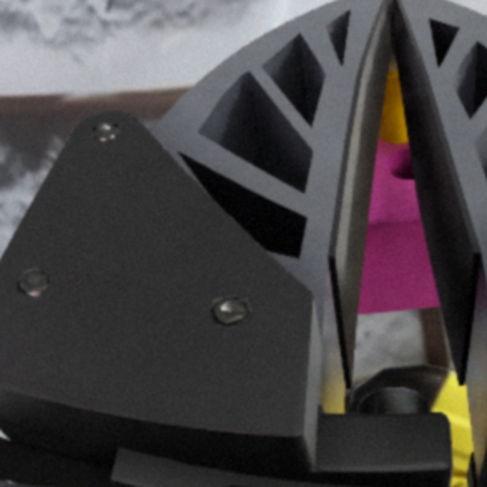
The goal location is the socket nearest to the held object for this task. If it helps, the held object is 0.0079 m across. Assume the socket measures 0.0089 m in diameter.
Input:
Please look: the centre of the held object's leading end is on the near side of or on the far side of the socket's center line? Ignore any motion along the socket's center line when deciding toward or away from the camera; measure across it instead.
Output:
Far side

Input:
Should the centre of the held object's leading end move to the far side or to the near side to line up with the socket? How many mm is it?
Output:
8.8 mm to the near side

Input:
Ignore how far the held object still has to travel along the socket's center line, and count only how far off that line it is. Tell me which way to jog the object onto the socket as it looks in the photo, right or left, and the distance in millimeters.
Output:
Right, 2.1 millimeters

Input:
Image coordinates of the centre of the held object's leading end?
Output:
(396, 132)

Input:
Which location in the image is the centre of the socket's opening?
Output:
(409, 163)

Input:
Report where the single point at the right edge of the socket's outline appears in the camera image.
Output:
(433, 162)

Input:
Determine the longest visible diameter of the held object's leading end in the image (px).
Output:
40

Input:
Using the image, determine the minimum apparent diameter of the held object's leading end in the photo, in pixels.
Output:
25

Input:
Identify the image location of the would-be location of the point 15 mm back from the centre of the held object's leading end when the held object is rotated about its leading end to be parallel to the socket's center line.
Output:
(393, 70)

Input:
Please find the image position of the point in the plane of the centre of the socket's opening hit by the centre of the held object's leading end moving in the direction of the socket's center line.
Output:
(396, 135)

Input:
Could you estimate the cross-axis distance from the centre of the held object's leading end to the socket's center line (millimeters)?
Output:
9.1

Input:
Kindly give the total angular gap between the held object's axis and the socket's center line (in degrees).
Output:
1
